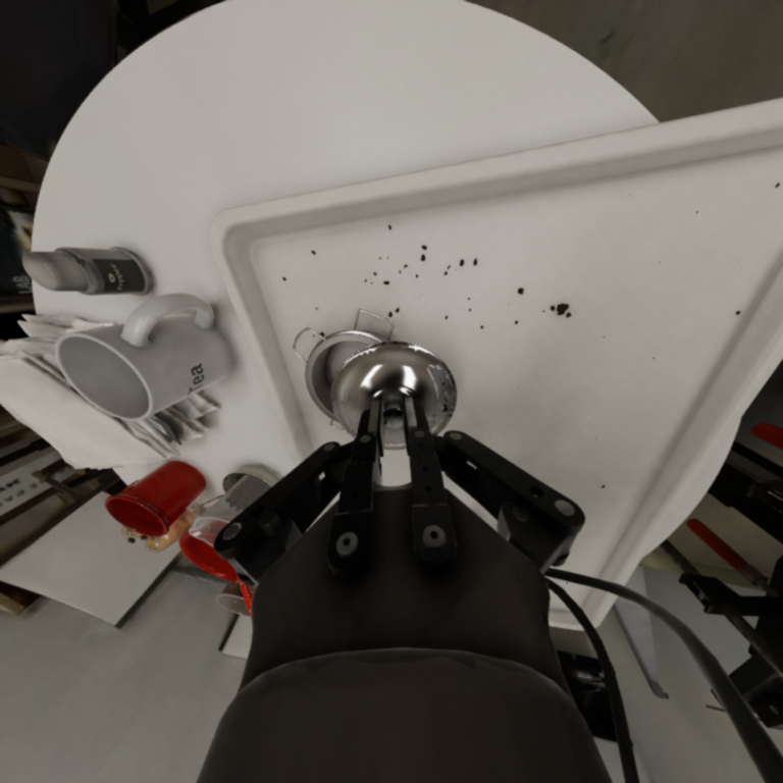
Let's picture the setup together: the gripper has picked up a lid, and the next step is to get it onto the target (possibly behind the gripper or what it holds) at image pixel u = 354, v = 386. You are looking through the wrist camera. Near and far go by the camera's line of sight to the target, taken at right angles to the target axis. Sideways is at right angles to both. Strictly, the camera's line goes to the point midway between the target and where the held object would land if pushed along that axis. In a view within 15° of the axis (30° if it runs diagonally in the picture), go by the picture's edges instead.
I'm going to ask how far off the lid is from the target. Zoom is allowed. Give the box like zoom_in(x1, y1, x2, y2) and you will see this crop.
zoom_in(250, 170, 640, 560)
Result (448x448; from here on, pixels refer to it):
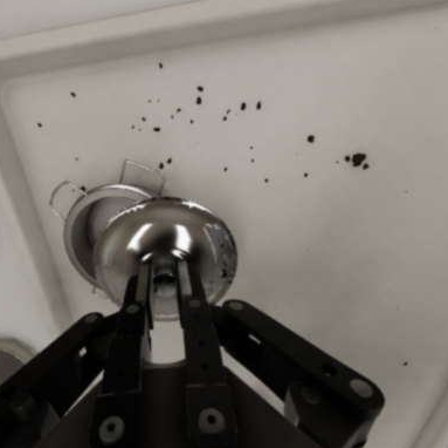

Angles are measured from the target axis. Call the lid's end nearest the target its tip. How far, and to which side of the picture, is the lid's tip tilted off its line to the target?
8° to the left

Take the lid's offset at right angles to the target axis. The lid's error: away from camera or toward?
Toward the camera.

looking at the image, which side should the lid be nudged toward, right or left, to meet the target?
left

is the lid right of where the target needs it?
yes

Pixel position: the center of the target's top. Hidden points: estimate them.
[120, 248]

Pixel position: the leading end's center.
[165, 267]

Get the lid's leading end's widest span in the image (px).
144

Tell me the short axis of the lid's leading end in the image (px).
124

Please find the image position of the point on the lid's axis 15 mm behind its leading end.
[165, 279]

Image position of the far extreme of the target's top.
[103, 291]

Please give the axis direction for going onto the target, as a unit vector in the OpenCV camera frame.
[0.14, -0.46, 0.88]

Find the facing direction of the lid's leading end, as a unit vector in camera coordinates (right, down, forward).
[0.00, -0.48, 0.88]

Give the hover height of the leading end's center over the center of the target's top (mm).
34.3

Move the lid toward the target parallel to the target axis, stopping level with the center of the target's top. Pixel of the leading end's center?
[170, 245]
